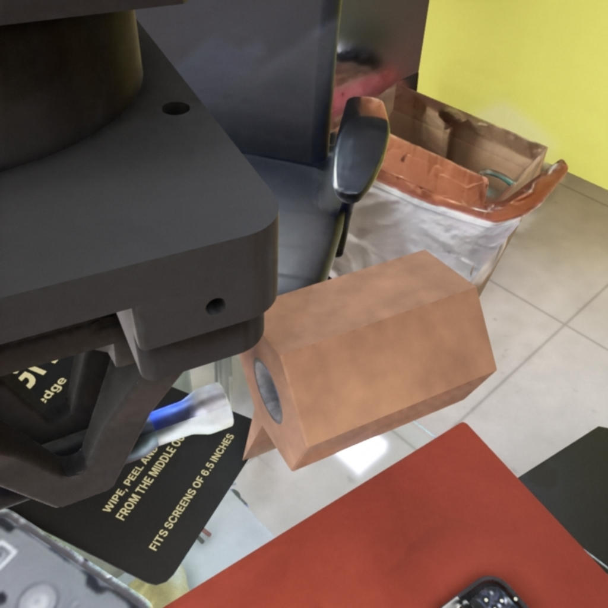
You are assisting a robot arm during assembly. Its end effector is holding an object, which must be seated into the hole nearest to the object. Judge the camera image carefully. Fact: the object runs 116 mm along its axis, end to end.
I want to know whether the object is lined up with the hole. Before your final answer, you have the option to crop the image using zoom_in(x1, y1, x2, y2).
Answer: zoom_in(150, 300, 330, 480)
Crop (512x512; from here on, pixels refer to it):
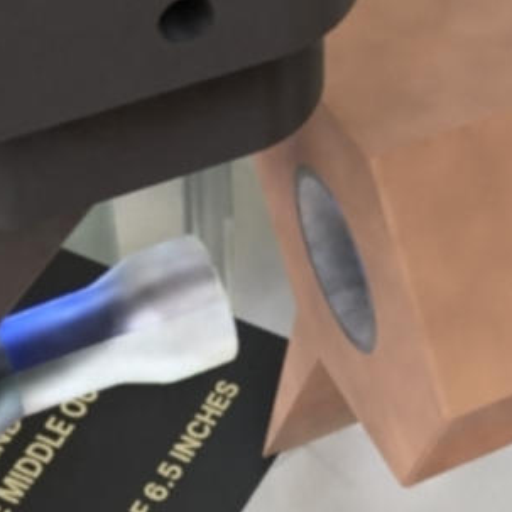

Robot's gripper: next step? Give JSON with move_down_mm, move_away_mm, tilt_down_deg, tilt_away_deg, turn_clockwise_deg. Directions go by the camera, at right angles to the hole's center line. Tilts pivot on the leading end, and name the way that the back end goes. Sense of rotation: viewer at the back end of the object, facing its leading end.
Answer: {"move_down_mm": 0.7, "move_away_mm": 1.8, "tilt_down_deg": 0, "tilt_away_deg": 0, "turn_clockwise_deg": 0}

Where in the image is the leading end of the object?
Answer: x=214, y=295

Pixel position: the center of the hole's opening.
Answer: x=333, y=258

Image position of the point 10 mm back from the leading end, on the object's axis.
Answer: x=111, y=332

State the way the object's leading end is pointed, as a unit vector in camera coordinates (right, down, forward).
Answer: [0.89, -0.29, 0.34]

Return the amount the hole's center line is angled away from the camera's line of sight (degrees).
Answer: 76

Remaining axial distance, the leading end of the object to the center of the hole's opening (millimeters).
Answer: 12 mm

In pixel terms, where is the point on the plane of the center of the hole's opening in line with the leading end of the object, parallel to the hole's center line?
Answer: x=335, y=250
